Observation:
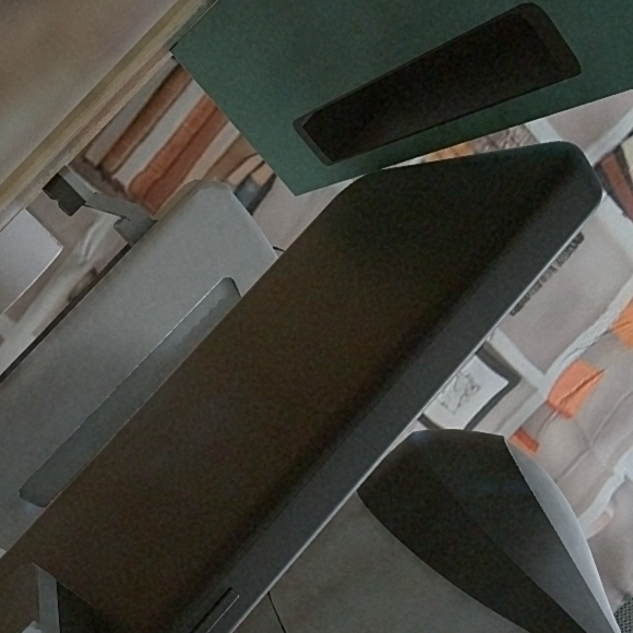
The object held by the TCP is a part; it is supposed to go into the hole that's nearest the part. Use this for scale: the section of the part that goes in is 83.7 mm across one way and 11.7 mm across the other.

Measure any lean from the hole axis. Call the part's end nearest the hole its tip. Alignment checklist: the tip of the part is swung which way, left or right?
right

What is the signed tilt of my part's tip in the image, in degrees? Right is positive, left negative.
2°

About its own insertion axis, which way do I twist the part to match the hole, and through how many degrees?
Counterclockwise, through 4 degrees.

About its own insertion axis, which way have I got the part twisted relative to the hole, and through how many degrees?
Clockwise, through 4 degrees.

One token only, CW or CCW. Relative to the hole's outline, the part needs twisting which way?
CCW

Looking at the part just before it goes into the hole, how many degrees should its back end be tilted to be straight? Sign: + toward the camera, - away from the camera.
+2°

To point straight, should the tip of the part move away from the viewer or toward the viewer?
away

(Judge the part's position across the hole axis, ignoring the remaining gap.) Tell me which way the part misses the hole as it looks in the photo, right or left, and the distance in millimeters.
Right, 21 millimeters

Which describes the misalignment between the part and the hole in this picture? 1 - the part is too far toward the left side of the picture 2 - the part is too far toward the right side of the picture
2

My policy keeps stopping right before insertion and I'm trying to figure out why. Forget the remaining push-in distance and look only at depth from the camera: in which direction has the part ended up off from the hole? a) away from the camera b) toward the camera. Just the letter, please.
a

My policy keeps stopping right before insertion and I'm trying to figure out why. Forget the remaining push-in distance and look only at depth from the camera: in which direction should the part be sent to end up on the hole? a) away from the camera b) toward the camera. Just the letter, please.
b

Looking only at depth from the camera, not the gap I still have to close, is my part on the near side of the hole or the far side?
It's on the far side.
